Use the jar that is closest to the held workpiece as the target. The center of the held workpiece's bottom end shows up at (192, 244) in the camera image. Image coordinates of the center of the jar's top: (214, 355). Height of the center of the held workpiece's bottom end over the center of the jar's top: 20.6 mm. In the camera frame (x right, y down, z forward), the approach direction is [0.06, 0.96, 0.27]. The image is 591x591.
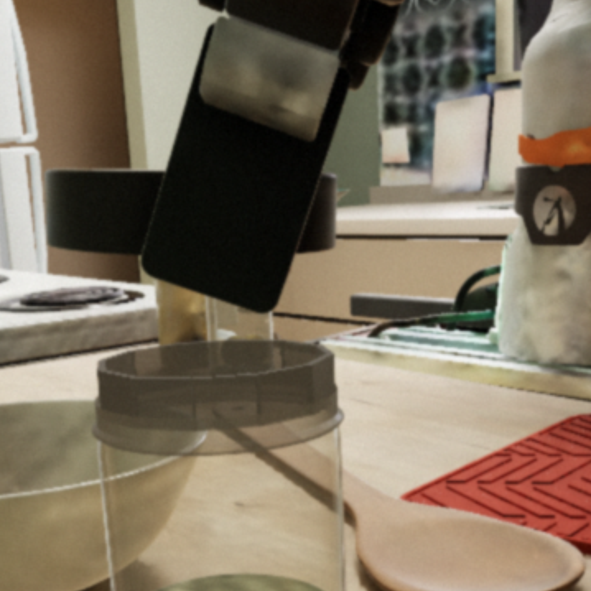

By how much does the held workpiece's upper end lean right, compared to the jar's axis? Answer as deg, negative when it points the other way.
4

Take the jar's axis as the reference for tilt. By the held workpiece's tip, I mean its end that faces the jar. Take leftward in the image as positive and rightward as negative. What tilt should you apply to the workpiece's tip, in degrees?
-4°

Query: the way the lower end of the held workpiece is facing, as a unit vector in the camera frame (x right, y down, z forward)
[-0.01, 0.96, 0.27]

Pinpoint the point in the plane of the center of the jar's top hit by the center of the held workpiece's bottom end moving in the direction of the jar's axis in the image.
(200, 360)

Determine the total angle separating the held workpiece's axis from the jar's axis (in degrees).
4 deg

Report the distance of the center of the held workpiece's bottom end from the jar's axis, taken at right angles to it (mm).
4.5 mm
